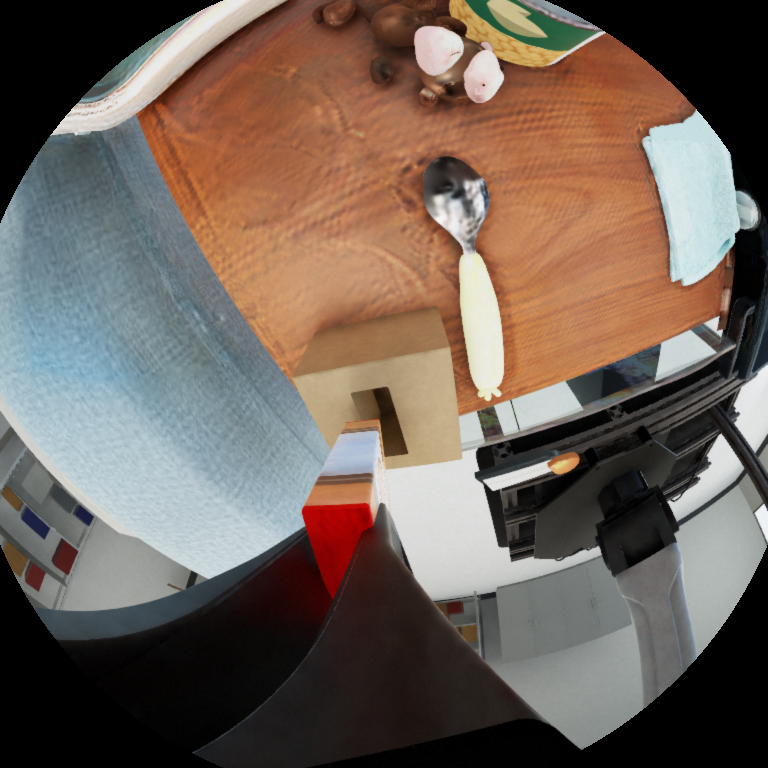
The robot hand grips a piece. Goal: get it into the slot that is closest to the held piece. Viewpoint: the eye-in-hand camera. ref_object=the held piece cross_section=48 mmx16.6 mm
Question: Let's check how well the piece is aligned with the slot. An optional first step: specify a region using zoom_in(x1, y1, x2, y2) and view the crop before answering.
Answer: zoom_in(160, 270, 500, 610)
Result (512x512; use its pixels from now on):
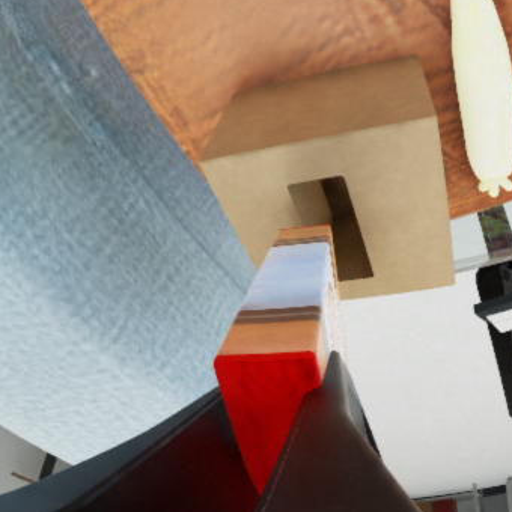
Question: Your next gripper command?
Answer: Tilt the piece's tail end 28° away from the camera, pivoting on its leading end. Roll it 7° counterclockwise, as seen from its tail end. Move the piece 4.9 mm right and 10.1 mm toward the camera. Then slide it straight in.
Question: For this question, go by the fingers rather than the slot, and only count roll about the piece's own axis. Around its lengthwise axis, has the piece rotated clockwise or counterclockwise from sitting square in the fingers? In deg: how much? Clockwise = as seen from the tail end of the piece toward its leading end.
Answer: clockwise, 9°
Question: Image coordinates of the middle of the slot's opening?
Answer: (334, 235)
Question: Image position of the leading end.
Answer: (314, 294)
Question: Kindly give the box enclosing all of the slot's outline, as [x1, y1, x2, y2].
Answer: [285, 175, 374, 283]
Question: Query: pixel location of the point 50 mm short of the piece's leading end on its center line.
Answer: (300, 385)
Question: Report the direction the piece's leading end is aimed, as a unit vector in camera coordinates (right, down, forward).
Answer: [0.02, -0.15, 0.99]
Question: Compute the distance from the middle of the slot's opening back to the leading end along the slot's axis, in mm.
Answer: 18.3 mm
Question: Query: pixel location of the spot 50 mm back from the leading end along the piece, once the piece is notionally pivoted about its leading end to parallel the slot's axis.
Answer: (300, 440)
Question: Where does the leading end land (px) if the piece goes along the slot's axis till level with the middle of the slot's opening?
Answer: (318, 254)
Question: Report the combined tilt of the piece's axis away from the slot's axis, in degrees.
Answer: 28°
